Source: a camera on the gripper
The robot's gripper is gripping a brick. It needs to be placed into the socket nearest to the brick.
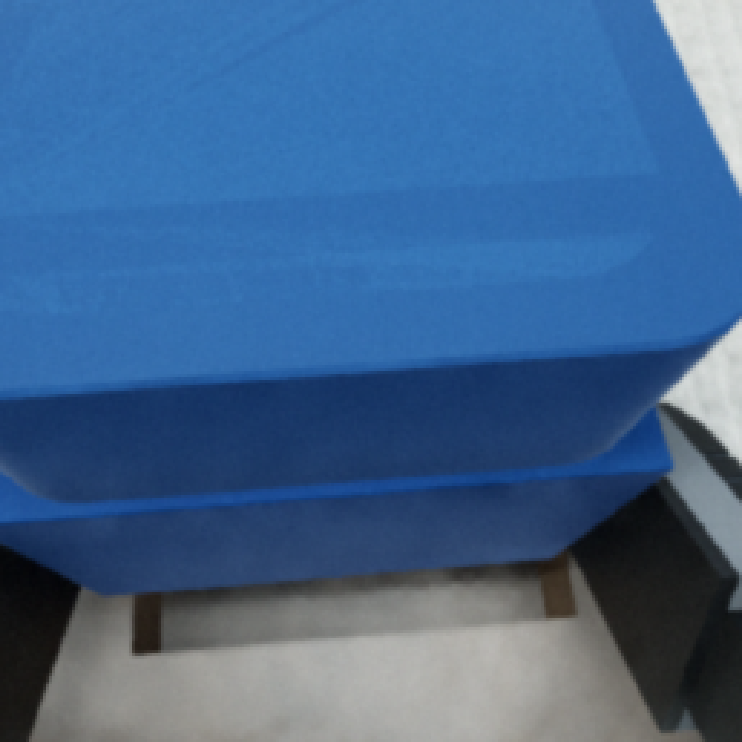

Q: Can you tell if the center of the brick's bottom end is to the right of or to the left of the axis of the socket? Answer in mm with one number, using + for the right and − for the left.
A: -3
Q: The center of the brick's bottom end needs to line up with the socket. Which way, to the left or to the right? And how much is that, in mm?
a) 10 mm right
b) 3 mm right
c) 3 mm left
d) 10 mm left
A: b
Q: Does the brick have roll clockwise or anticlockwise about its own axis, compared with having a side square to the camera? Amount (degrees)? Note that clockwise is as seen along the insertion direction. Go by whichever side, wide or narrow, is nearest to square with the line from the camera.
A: anticlockwise, 1.1°
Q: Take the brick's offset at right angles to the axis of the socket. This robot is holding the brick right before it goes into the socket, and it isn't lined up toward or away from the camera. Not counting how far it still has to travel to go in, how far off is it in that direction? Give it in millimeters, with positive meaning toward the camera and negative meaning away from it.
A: -7 mm
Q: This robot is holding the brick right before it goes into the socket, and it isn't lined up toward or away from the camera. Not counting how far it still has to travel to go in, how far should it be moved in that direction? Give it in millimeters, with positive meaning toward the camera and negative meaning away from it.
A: +7 mm
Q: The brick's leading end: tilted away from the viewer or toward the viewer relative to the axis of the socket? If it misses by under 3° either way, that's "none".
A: toward
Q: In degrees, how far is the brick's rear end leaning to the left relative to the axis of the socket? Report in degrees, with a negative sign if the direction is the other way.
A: -1.0
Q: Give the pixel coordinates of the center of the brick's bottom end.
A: (314, 376)
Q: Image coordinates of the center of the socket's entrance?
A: (338, 424)
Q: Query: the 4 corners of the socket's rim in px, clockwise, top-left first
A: (143, 268), (502, 241), (579, 617), (132, 655)
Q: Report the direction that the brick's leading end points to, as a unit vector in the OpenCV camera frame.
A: [0.00, 0.44, 0.90]
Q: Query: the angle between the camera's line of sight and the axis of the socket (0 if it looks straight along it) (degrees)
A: 18.9°
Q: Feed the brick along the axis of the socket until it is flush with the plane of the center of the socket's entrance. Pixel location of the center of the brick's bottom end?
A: (315, 384)
